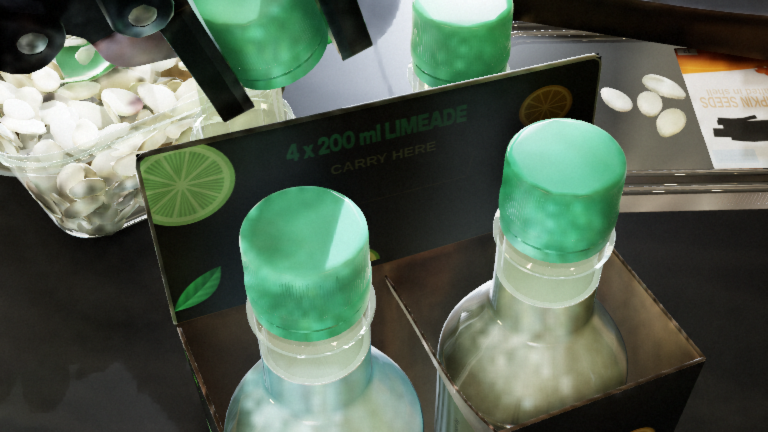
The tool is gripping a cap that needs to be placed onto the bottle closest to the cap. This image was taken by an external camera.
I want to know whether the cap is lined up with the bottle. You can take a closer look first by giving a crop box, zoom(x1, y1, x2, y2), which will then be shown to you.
zoom(180, 0, 440, 260)
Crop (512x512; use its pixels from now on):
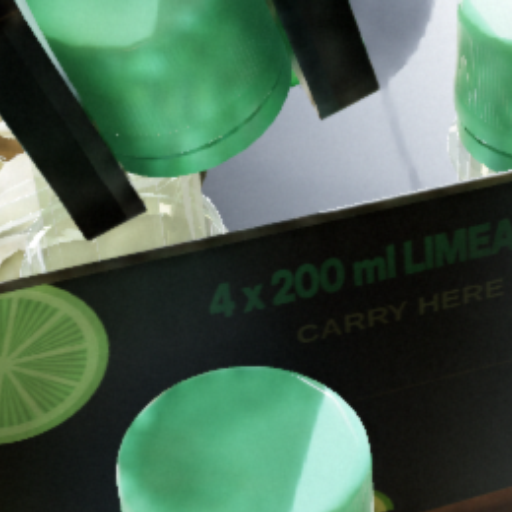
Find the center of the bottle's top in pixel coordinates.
[110, 140]
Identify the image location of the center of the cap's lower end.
[186, 90]
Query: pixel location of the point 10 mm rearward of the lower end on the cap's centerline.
[156, 29]
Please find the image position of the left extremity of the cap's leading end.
[82, 120]
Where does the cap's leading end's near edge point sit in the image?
[204, 172]
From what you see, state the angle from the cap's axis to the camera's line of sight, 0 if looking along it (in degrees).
45
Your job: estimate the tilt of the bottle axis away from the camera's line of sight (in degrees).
52
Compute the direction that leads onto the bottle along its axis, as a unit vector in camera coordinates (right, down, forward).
[0.01, 0.68, 0.73]
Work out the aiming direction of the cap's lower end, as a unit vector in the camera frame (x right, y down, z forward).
[0.22, 0.50, 0.84]
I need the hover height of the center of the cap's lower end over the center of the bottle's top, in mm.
9.7
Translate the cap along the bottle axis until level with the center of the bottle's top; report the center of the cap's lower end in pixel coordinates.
[194, 158]
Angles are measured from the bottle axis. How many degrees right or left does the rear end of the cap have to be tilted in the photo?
14° right.
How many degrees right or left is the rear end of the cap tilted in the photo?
14° left.
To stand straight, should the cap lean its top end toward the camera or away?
away
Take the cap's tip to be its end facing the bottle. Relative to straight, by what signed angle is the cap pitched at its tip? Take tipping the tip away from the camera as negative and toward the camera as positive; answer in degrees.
-10°
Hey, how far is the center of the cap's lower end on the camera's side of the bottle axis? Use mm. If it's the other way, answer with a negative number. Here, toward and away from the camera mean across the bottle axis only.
+5.1
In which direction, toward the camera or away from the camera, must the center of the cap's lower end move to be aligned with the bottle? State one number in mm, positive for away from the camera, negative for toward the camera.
+5.1
